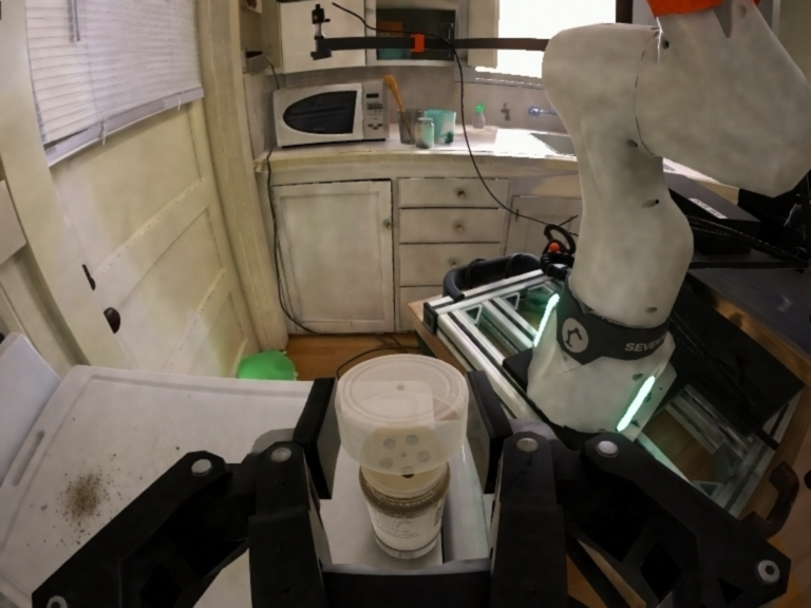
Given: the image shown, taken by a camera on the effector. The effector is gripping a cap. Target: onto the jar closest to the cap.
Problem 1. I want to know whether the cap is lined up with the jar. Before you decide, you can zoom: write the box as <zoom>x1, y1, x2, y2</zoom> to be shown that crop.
<zoom>290, 320, 530, 560</zoom>
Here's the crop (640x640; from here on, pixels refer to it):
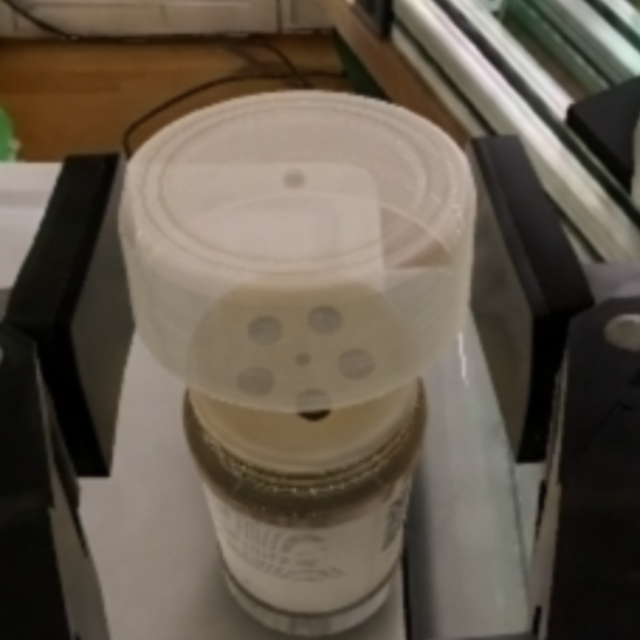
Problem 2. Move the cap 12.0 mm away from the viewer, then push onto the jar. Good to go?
No. Tilt the cap's tail end 14° toward the viewer, pivoting on its leading end. Then make that move, and push it straight on.
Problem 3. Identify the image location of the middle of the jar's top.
(303,358)
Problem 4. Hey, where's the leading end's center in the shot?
(300,288)
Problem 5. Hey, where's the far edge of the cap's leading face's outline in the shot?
(296,192)
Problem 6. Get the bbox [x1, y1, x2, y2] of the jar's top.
[186, 266, 420, 462]
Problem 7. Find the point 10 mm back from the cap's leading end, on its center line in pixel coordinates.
(297,229)
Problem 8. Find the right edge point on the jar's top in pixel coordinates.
(421,352)
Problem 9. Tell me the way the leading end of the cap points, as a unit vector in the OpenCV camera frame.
[0.03, 0.93, 0.38]
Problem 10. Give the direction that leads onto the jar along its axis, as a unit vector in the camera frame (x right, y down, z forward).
[0.02, 0.81, 0.59]
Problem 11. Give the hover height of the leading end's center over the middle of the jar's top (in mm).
38.3
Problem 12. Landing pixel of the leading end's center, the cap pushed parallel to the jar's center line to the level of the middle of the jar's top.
(305,421)
